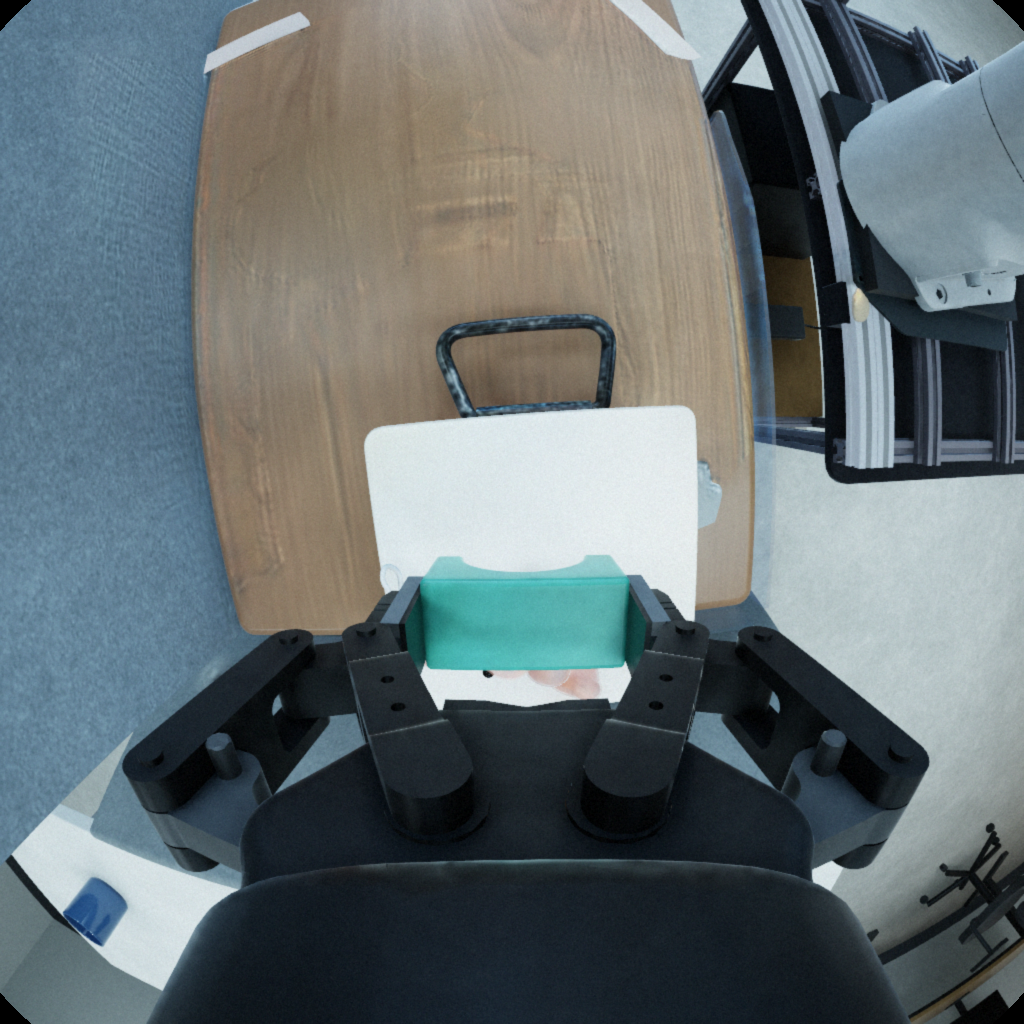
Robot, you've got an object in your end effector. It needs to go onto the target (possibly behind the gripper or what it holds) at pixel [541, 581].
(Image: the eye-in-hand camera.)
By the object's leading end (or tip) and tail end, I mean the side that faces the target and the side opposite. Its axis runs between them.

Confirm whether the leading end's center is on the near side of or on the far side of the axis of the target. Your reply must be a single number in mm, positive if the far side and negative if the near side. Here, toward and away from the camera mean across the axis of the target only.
-14.7
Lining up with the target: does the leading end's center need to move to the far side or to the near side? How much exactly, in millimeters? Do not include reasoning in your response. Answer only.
Far side, 14.7 mm
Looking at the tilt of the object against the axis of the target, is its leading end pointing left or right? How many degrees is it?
0 deg
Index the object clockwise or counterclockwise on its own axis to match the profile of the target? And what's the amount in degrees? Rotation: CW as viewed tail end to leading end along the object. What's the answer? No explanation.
Counterclockwise, 4 deg
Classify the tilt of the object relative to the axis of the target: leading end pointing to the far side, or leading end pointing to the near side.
Far side
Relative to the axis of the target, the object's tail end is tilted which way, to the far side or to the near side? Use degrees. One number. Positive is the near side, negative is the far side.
3
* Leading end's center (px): (524, 595)
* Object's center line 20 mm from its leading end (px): (525, 616)
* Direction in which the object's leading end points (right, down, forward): [0.01, -0.15, 0.99]
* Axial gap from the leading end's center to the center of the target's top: 51.9 mm
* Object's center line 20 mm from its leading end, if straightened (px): (524, 619)
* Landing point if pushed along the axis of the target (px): (523, 551)
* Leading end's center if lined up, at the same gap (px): (547, 631)
